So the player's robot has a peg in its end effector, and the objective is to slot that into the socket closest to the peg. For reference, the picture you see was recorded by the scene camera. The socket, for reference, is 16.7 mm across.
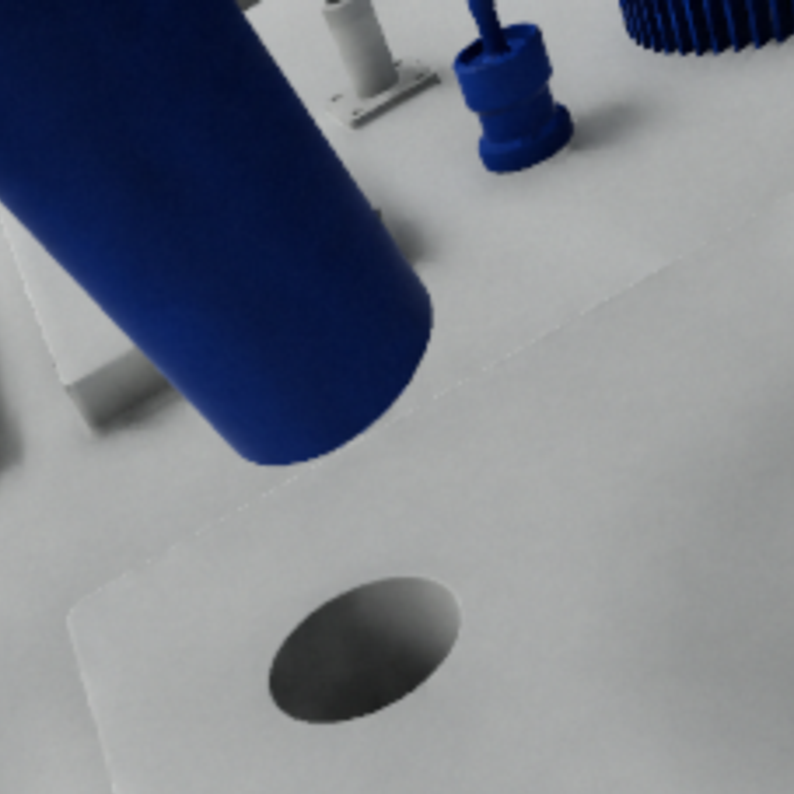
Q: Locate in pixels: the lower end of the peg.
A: (328, 369)
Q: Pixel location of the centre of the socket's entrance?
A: (363, 645)
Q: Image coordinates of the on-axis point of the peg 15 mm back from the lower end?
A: (180, 182)
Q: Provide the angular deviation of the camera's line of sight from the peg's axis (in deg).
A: 57
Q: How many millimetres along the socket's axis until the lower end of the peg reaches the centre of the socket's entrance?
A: 25 mm
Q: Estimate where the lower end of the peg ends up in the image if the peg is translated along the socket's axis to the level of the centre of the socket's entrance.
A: (465, 647)
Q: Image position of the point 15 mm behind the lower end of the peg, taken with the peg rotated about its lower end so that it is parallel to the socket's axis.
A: (214, 138)
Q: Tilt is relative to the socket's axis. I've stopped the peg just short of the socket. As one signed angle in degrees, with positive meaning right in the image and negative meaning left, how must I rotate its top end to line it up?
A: 11°
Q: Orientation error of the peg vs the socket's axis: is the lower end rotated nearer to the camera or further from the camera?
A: Further
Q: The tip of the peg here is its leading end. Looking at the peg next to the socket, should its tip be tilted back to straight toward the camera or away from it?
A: Its tip should be tilted back toward the camera.
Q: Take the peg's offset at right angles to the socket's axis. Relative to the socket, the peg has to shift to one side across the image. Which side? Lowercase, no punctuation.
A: left
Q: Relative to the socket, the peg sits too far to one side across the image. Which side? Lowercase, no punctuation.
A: right
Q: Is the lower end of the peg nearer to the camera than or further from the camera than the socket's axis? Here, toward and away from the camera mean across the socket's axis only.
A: Nearer
